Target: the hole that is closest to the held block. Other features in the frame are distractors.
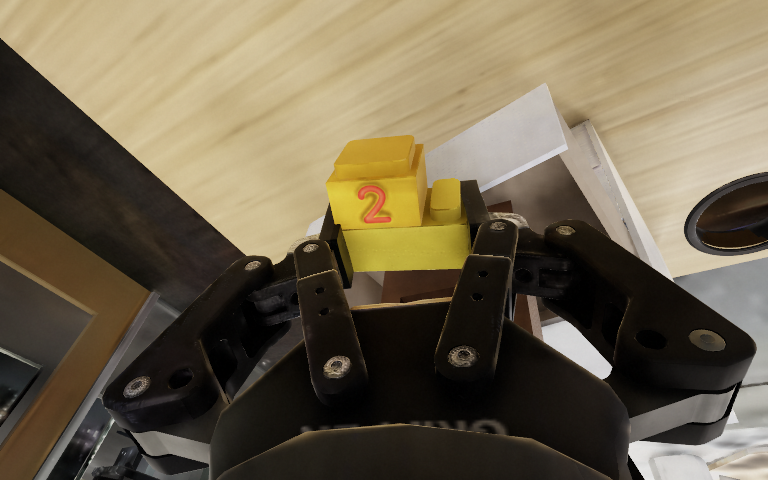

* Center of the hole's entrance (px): (446, 317)
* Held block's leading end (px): (410, 248)
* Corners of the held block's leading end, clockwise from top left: (361, 230), (468, 225), (470, 269), (345, 272)
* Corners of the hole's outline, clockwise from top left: (400, 297), (497, 278), (504, 341), (394, 357)
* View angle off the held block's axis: 58°
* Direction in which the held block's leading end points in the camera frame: [0.14, 0.85, 0.51]
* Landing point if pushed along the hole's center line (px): (444, 308)
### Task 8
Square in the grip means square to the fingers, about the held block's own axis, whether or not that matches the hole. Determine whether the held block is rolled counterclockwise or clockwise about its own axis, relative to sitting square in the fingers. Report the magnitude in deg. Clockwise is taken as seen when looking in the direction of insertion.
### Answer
7° clockwise
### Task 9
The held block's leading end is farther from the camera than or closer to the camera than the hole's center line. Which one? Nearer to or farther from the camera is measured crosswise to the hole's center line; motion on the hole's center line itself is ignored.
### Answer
Farther
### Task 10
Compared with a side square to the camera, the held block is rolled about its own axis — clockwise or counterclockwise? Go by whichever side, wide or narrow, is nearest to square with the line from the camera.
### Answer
Clockwise
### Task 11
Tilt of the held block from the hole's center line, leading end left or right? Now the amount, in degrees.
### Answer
18° left
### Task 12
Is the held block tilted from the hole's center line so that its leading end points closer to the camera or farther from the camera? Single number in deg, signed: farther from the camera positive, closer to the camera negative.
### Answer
-6
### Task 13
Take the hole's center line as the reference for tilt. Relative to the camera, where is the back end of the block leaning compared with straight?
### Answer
Away from the camera
